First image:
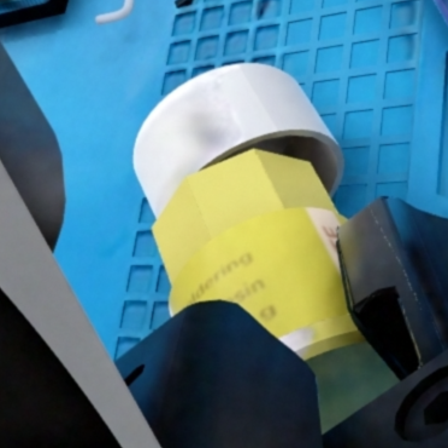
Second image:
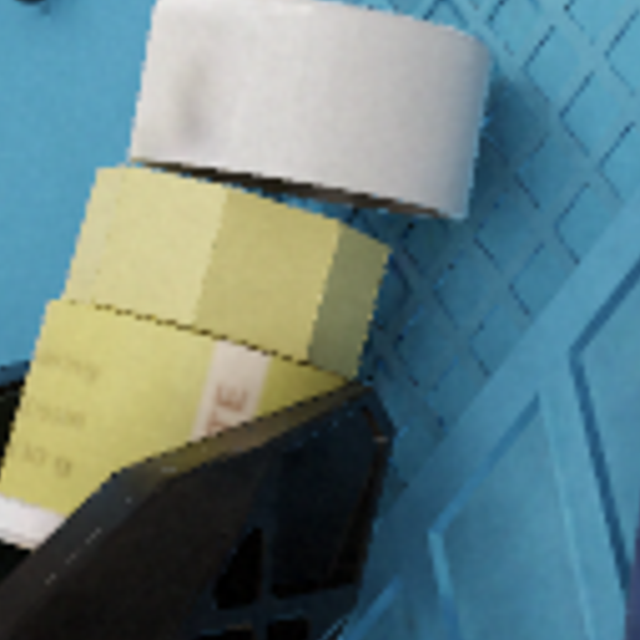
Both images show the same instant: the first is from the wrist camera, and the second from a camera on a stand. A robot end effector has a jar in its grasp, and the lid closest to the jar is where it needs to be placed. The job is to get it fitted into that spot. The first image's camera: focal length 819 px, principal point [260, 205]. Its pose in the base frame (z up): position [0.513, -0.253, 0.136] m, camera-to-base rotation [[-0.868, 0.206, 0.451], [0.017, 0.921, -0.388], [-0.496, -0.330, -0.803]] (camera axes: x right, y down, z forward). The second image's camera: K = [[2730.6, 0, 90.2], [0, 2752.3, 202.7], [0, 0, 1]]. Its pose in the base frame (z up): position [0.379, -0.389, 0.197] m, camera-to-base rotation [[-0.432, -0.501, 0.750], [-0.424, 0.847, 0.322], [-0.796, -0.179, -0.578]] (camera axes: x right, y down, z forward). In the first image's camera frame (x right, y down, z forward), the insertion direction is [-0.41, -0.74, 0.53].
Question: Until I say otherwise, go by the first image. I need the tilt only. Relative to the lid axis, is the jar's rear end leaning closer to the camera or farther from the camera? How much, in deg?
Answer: closer, 6 degrees
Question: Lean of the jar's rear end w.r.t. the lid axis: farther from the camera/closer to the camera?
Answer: closer
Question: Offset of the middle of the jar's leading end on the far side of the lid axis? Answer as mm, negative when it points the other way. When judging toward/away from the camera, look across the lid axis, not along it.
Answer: -3.0
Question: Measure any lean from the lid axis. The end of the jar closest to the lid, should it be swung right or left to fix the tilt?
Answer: It should be swung left.
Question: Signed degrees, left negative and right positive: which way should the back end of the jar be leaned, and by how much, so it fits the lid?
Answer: +3°
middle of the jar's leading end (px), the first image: [238, 215]
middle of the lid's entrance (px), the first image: [256, 200]
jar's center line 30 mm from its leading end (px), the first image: [303, 360]
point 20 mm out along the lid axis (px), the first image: [306, 291]
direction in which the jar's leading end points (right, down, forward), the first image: [-0.34, -0.71, 0.62]
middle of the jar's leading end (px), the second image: [242, 207]
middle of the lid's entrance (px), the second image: [296, 189]
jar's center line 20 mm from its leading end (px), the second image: [189, 399]
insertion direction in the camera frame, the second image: [0.17, -0.98, 0.03]
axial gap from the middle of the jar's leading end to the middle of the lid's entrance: 2.8 mm
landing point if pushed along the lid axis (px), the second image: [247, 180]
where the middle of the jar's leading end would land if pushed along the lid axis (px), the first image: [232, 203]
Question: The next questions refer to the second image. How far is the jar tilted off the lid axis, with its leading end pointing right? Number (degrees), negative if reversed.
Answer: 6
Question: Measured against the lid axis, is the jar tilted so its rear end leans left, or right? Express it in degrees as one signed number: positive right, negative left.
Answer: -6
